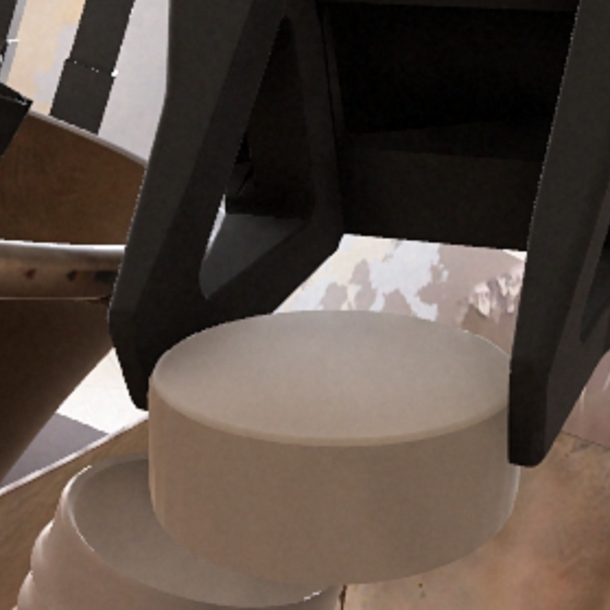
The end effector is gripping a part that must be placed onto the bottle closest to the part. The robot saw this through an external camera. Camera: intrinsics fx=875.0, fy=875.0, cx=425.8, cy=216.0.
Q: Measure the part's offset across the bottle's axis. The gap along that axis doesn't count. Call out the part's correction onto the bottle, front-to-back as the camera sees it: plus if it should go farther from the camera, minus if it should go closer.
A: +3.6 mm

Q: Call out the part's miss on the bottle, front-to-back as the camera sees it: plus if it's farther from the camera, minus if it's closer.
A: -3.6 mm

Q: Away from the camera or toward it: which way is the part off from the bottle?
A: toward

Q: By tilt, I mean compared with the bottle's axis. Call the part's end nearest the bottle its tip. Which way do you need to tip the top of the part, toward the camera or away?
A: away

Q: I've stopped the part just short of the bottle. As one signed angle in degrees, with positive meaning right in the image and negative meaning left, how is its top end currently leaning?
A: -16°

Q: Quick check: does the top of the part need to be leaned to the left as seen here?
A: No.

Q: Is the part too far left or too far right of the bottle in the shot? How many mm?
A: Right, 12.3 mm
